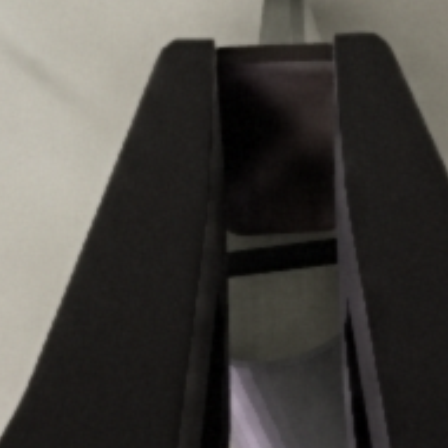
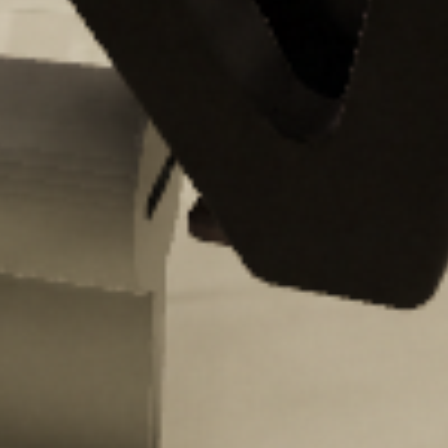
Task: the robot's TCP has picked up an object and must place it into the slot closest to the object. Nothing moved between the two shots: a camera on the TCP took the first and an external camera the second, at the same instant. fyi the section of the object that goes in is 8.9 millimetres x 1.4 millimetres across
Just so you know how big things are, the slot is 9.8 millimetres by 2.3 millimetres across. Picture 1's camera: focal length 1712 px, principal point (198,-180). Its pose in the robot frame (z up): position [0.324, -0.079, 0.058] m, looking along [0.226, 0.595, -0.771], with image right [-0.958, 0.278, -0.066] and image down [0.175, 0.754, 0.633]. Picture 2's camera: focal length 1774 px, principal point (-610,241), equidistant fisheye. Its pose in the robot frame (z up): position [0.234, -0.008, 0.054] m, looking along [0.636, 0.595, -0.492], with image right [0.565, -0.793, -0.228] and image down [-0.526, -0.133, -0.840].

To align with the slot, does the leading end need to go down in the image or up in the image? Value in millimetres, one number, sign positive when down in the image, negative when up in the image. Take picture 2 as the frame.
-1
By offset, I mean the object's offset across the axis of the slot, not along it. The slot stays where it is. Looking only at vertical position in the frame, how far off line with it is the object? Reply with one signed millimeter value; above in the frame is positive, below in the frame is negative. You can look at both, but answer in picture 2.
-1 mm
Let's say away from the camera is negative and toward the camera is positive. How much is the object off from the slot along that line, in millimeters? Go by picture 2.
+2 mm
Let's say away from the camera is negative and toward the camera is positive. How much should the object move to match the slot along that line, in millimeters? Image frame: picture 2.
-2 mm
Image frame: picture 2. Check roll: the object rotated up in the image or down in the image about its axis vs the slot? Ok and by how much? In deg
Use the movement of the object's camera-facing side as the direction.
down, 1 degree
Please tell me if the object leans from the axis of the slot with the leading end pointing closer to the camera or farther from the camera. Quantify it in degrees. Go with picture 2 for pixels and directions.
farther, 13 degrees
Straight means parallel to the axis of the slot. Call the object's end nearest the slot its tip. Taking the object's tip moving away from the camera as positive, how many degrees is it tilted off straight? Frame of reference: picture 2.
13°
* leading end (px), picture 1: (283,226)
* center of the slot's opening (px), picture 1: (273,258)
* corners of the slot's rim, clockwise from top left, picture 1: (209,254), (338,237), (338,263), (207,280)
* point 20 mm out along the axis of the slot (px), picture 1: (197,77)
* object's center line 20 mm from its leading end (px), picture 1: (270,55)
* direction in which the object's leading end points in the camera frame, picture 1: [0.08, 0.71, 0.70]
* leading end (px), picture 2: (200,200)
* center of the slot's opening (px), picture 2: (161,184)
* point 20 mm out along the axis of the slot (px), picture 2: (408,217)
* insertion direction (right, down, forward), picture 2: [-0.79, -0.13, 0.59]
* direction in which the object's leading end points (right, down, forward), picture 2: [-0.63, -0.16, 0.76]
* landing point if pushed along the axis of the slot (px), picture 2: (155,194)
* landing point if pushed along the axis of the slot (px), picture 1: (296,257)
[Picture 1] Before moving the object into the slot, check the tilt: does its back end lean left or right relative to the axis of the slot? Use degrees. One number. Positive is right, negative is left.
9
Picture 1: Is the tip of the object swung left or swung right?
It's swung left.
